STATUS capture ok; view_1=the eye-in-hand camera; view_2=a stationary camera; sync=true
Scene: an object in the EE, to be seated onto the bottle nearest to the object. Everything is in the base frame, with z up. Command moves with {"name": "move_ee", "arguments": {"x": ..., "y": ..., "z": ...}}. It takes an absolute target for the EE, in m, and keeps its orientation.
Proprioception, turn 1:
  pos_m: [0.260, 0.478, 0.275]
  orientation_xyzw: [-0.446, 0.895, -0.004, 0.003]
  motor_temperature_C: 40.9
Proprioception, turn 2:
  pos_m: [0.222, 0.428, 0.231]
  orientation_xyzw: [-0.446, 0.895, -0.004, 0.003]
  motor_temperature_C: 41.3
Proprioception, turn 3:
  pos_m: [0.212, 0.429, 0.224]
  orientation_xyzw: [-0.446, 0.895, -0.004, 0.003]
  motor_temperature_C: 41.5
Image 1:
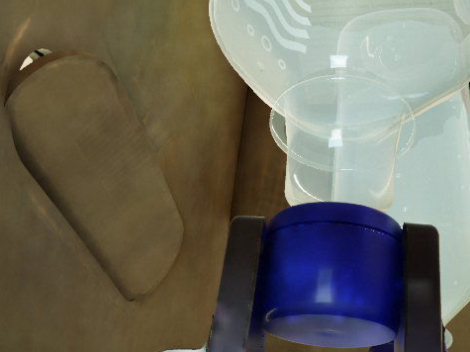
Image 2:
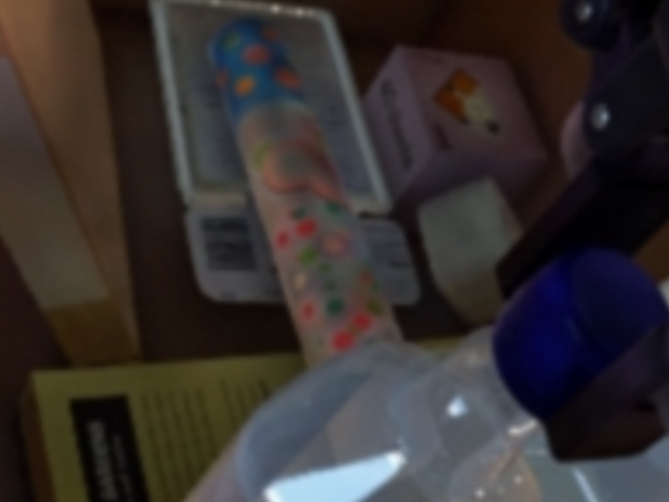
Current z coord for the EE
0.224 m

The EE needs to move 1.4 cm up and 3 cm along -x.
{"name": "move_ee", "arguments": {"x": 0.182, "y": 0.429, "z": 0.238}}

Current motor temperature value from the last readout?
41.5 C

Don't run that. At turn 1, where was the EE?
[0.260, 0.478, 0.275]

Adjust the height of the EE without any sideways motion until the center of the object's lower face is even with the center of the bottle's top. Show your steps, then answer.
Now at [0.212, 0.429, 0.224]
Move by [0.000, 0.000, -0.004]
x: 0.212 + 0.000 = 0.212
y: 0.429 + 0.000 = 0.429
z: 0.224 - 0.004 = 0.220
Answer: {"name": "move_ee", "arguments": {"x": 0.212, "y": 0.429, "z": 0.220}}
